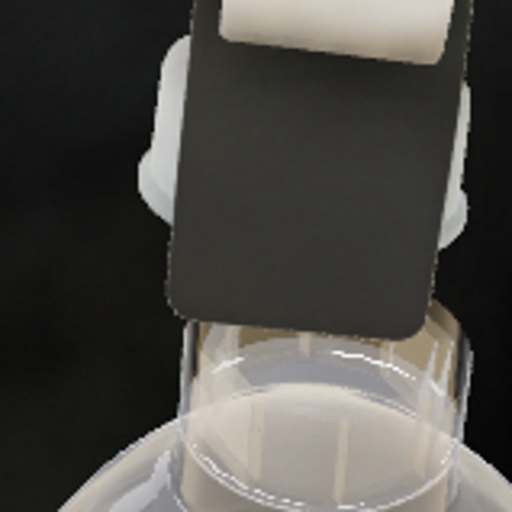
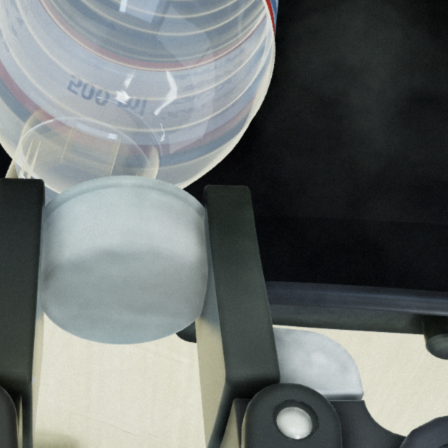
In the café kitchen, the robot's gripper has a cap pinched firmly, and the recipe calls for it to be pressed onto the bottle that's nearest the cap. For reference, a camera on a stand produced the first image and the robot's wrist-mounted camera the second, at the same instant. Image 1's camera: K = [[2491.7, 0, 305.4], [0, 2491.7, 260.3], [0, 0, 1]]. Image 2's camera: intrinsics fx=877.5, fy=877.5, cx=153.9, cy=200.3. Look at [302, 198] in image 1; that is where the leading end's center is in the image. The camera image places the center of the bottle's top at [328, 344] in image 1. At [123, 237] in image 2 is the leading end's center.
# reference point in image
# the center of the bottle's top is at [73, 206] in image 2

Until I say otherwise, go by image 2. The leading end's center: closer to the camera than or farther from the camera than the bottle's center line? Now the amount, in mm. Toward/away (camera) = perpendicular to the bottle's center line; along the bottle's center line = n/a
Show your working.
Image 2: leading end at [123, 237], bottle at [73, 206]
Image 1: leading end at [302, 198], bottle at [328, 344]
Let g be the gap along the axis, d the offset away from image 2's camera, and s the offset to the right in image 2
s ≈ 9.5 mm
In image 2 it looks 2.4 mm out along the axis: 0.72 g + 0.69 d - 0.03 s = 2.4
In image 1 it looks -3.5 mm across the axis (right is positive): 0.99 d + 0.13 s = -3.5
Solving: g = 8.3 mm, d = -4.8 mm
Answer: 4.8 mm closer
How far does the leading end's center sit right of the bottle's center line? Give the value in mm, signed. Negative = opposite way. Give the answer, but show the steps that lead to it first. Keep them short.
Leading end at [123, 237], bottle at [73, 206]
Gap along the axis ≈ 8.3 mm
Pushed straight on, it lands at [132, 202]
Its miss has a component of 55.5 px right
Scale that way ≈ 5.86 px/mm
Offset = 55.5 / 5.86 = 9.5 mm
Answer: 9.5
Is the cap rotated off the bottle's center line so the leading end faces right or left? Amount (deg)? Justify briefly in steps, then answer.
Leading end at [123, 237]
10 mm back along its center line: [124, 286]
If it were straight, that would be at [111, 283]
The difference has a component of 13.1 px right
At about 6.47 px/mm, that's 13.1 / 6.47 = 2.0 mm
Its rear end leans asin(2.0 / 10) = 12° that way, so its leading end points left
Answer: 12° left
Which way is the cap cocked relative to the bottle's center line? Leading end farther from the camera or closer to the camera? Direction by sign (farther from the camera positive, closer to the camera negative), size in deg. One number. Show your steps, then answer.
Leading end at [123, 237]
10 mm back along its center line: [124, 286]
If it were straight, that would be at [111, 283]
The difference has a component of 0.5 px farther from the camera
At about 4.18 px/mm, that's 0.5 / 4.18 = 0.1 mm
Its rear end leans asin(0.1 / 10) = 1° that way, so its leading end points closer to the camera
Answer: -1
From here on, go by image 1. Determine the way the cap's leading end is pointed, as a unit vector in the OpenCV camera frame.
[-0.12, 0.91, 0.40]
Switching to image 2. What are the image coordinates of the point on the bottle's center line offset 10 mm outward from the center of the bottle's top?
[60, 248]
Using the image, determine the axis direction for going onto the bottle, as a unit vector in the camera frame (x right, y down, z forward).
[0.15, -0.68, 0.72]
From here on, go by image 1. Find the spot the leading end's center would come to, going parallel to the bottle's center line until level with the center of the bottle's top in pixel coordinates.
[295, 274]
